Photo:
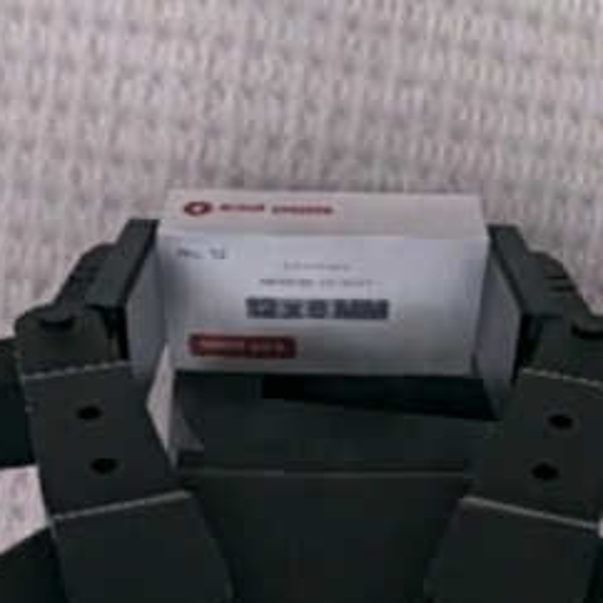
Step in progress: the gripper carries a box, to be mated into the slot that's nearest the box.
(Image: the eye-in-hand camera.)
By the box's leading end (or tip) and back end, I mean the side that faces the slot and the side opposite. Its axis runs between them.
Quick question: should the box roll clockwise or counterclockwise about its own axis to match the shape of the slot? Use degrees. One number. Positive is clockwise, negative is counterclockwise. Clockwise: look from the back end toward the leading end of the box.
-1.5
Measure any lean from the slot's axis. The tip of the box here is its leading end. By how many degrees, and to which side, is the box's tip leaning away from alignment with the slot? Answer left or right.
6.3 degrees, right
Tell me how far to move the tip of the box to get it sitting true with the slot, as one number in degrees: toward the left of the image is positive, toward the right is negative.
6.3°
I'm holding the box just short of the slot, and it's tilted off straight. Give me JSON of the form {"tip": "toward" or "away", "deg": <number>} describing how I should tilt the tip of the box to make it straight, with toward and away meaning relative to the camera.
{"tip": "toward", "deg": 11.6}
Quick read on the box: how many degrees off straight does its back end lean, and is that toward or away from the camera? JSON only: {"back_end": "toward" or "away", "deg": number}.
{"back_end": "toward", "deg": 11.6}
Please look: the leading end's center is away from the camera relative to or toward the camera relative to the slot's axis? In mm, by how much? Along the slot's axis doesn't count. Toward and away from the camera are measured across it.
Toward, 4.8 mm
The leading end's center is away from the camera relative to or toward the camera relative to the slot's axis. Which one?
Toward
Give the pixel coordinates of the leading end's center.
(319, 349)
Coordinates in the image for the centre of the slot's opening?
(405, 391)
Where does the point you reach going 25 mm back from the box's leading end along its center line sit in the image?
(322, 237)
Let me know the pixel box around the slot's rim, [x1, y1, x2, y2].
[262, 354, 548, 425]
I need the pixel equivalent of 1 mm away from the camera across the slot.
2.6
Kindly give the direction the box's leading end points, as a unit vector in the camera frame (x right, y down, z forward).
[-0.01, 0.88, 0.47]
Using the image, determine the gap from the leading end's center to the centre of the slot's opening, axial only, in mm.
8.1 mm
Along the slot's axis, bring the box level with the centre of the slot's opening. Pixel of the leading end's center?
(312, 384)
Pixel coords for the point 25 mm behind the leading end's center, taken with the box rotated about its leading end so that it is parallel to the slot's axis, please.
(342, 227)
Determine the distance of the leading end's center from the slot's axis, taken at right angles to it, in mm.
18.5 mm
